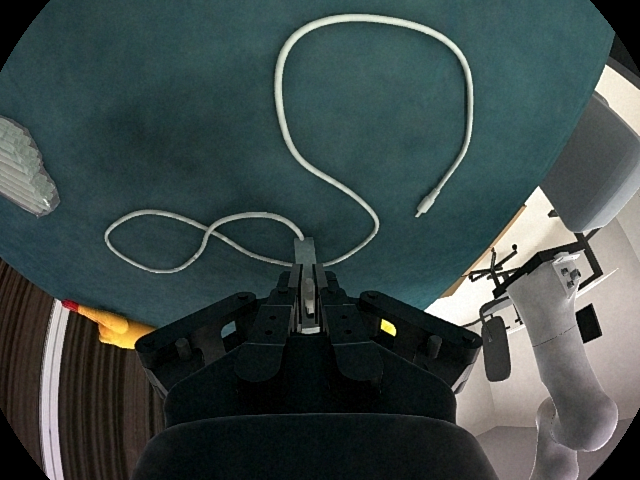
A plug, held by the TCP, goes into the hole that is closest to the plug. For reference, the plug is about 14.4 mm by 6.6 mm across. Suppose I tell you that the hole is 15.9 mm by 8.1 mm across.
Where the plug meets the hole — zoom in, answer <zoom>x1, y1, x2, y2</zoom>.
<zoom>240, 250, 340, 350</zoom>
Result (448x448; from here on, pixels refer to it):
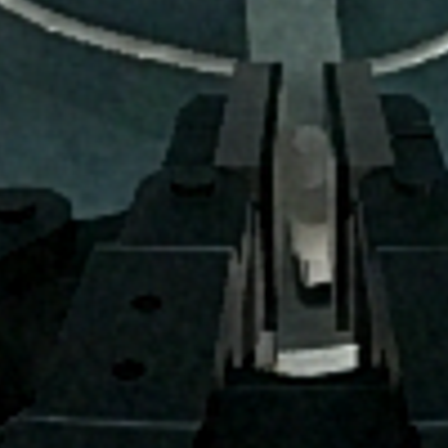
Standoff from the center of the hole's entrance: 0.37 cm

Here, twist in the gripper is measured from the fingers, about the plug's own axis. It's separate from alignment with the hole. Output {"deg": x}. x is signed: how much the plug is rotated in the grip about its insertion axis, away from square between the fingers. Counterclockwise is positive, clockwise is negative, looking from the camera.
{"deg": 13.1}

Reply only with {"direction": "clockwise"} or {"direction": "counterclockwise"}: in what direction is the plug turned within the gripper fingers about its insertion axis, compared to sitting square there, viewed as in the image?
{"direction": "counterclockwise"}
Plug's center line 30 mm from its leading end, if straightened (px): (304,170)
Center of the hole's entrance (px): (320,254)
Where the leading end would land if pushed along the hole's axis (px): (310,254)
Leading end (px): (309,247)

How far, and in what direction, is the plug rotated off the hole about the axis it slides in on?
8.0 degrees counterclockwise

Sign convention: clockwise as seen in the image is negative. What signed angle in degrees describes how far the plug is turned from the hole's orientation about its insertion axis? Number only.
8.0
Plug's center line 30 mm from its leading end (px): (309,163)
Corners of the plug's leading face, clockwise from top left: (286,215), (314,209), (333,279), (304,285)
